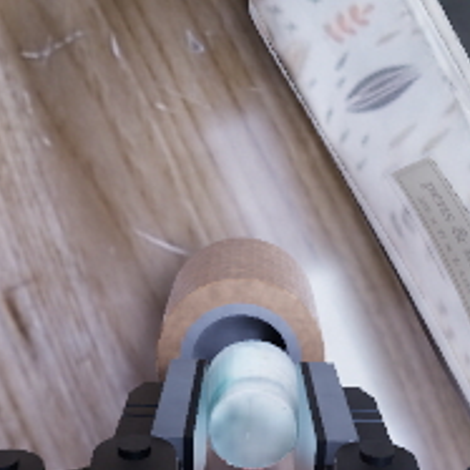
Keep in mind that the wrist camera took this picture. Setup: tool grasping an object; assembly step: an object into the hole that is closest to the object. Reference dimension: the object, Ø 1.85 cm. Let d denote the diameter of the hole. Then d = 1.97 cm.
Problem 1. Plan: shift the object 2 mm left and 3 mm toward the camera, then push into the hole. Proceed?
Yes. It's already straight, so go ahead.
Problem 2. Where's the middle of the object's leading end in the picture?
(252, 383)
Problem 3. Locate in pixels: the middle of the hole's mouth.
(240, 360)
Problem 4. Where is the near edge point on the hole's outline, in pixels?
(240, 314)
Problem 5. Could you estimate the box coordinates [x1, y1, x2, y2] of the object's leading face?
[205, 340, 298, 424]
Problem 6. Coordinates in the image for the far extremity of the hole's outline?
(239, 404)
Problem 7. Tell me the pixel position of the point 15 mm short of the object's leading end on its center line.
(252, 418)
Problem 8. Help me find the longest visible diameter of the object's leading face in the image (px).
93 px
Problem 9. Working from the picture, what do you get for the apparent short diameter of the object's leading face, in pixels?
84 px
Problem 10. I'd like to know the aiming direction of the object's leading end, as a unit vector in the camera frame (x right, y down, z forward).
[0.01, -0.46, 0.89]
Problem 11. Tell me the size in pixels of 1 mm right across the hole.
5.0
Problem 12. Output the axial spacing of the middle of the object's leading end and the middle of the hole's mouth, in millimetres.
4 mm
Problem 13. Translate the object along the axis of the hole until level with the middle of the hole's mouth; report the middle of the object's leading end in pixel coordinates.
(252, 374)
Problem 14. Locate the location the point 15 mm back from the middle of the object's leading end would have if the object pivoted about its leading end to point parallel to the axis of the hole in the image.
(252, 418)
